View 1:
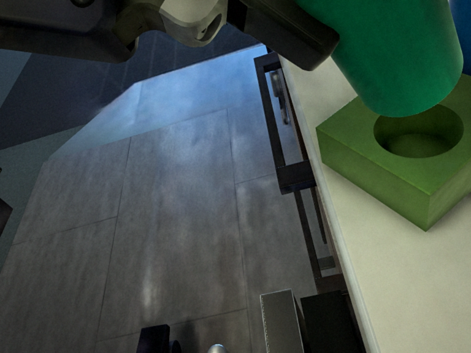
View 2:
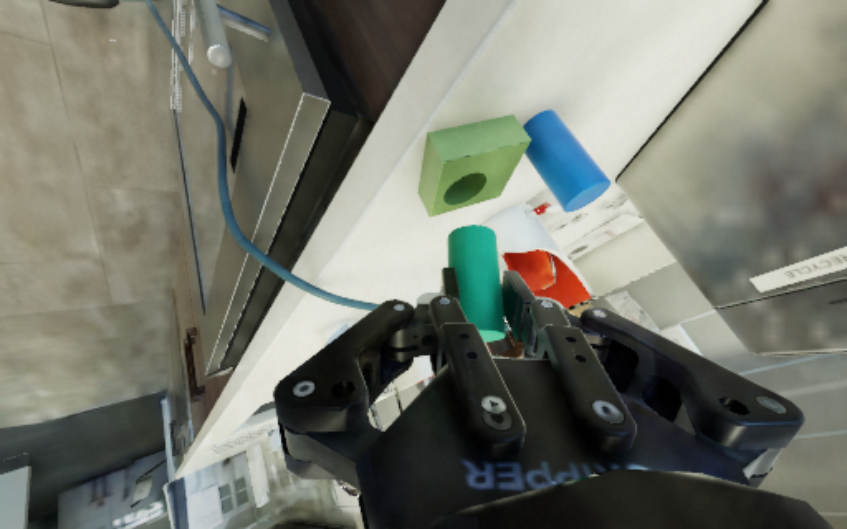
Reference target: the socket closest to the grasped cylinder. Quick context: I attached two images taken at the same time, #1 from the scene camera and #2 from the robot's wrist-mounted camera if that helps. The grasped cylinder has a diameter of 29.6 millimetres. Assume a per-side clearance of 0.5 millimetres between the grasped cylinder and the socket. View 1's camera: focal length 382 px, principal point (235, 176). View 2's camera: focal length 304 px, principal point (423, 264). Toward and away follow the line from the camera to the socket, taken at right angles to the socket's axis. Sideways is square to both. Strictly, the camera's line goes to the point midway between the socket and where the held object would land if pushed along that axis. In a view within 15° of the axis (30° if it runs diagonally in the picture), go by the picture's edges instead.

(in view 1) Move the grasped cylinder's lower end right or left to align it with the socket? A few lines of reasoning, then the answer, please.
Leading end at (407, 74), socket at (416, 128)
Gap along the axis ≈ 32.0 mm
Pushed straight in, it lands at (404, 148)
Its miss has a component of 11.0 px left
Scale that way ≈ 2.99 px/mm
Offset = 11.0 / 2.99 = 3.7 mm
Final answer: right
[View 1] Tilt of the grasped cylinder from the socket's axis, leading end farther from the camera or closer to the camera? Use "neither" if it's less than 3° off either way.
farther
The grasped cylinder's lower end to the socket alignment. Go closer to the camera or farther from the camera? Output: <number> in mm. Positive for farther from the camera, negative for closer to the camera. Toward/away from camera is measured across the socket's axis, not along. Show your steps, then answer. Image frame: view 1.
View 1: leading end at (407, 74), socket at (416, 128)
View 2: leading end at (471, 237), socket at (465, 189)
Let g be the gap along the axis, d the offset away from view 1's camera, and s the offset to the right in view 1
s ≈ -3.7 mm
In view 1 it looks 16.1 mm out along the axis: 0.73 g + 0.69 d + 0.01 s = 16.1
In view 2 it looks -10.8 mm across the axis (right is positive): 0.99 d + 0.11 s = -10.8
Solving: g = 32.0 mm, d = -10.5 mm
Final answer: 10.5
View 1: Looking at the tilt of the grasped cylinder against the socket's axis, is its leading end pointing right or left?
right
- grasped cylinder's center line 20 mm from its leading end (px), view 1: (387, 32)
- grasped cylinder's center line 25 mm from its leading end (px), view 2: (473, 274)
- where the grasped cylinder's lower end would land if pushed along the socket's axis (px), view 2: (449, 196)
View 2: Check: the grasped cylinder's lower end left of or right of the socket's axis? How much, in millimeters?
10.8 mm left
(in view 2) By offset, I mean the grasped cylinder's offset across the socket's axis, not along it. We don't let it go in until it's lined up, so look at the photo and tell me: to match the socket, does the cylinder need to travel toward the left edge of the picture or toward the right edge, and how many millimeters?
Toward the right edge, 10.8 mm
